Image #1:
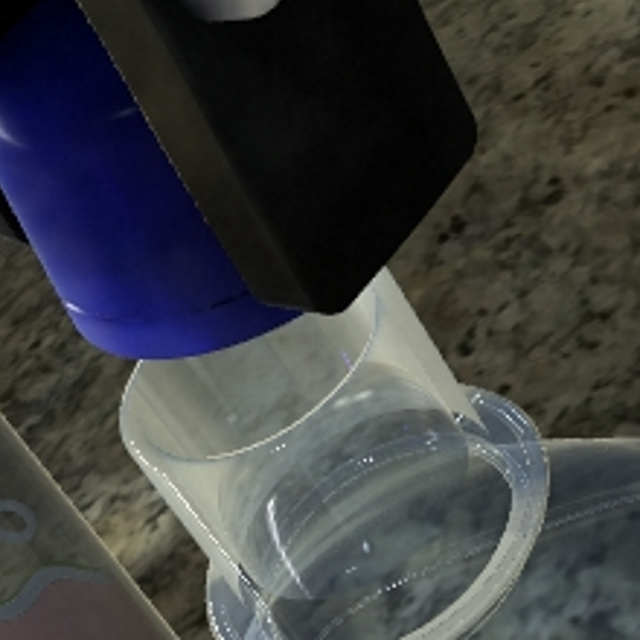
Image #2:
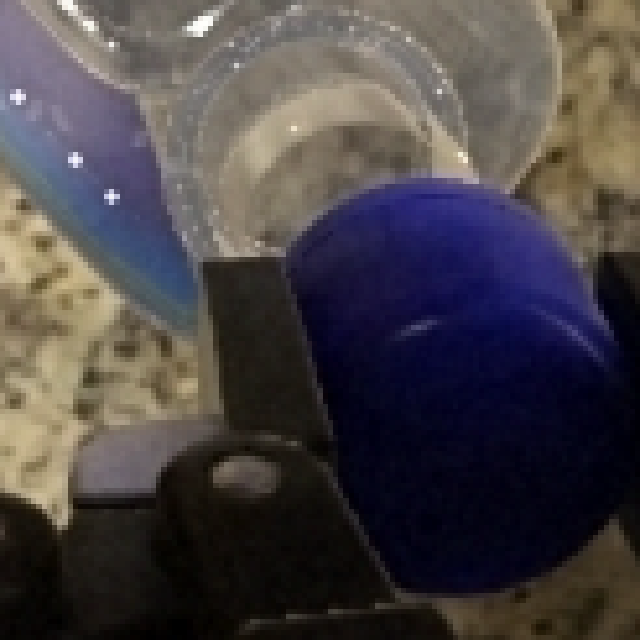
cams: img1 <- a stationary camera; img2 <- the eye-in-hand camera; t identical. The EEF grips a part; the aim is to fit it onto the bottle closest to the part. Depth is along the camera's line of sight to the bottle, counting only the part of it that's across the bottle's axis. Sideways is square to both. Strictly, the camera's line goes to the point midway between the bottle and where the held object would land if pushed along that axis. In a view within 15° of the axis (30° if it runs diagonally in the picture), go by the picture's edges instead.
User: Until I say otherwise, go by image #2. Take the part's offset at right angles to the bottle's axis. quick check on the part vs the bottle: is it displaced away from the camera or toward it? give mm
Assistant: away from the camera, 9.1 mm
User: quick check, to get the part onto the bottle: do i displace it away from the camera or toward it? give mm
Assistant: toward the camera, 9.1 mm
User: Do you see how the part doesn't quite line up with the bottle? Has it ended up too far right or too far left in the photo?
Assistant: It's ended up too far right.
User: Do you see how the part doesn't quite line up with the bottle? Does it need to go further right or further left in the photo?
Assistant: It needs to go further left.
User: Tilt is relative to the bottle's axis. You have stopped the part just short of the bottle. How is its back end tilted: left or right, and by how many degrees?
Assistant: Left, 5°
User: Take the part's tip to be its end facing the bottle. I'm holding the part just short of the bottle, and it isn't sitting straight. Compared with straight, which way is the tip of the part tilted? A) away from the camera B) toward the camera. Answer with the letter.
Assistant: B
